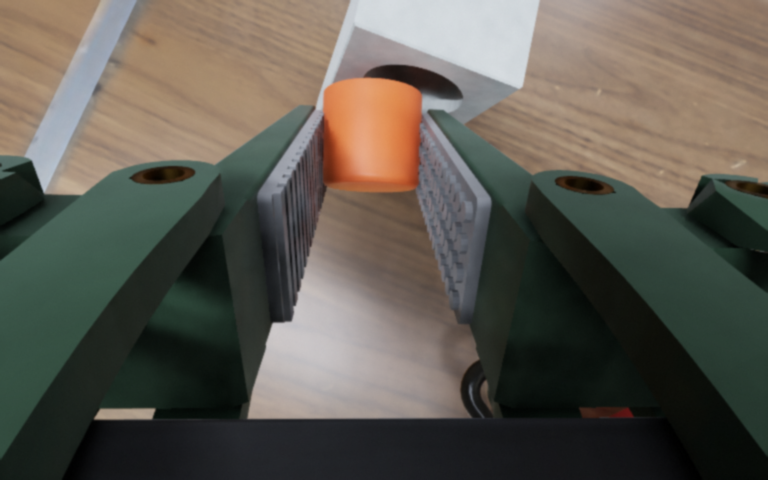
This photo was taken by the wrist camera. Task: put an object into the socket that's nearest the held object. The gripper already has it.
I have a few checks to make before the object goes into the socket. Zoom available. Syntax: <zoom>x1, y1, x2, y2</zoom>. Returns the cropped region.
<zoom>210, 0, 530, 320</zoom>
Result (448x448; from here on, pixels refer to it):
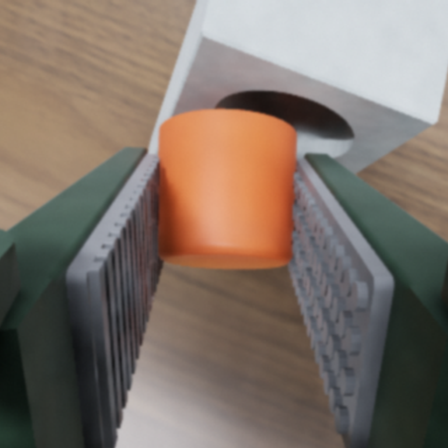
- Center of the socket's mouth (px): (283, 129)
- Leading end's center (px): (228, 135)
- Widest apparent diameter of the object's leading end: 138 px
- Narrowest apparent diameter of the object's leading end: 48 px
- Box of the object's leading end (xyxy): [159, 108, 296, 156]
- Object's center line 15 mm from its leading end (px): (226, 210)
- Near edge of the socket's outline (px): (295, 94)
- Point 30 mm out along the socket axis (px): (251, 276)
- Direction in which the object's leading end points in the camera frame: [0.03, -1.00, -0.01]
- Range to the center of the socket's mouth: 12.0 cm
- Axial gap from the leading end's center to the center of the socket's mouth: 3.0 mm
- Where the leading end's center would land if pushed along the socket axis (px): (231, 121)
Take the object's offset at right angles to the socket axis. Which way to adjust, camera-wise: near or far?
Near.
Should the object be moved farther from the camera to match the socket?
No
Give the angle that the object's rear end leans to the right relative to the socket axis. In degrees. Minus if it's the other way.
11
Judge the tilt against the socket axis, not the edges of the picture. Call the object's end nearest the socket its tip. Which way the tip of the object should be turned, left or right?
It should be turned to the right.
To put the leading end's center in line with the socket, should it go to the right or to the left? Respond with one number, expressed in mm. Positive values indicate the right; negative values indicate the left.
10.4
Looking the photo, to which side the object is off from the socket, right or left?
Left
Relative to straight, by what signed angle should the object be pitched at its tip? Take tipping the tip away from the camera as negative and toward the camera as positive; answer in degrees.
-5°
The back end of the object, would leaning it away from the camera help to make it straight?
No
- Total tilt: 12 degrees
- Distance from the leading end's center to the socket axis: 10.6 mm
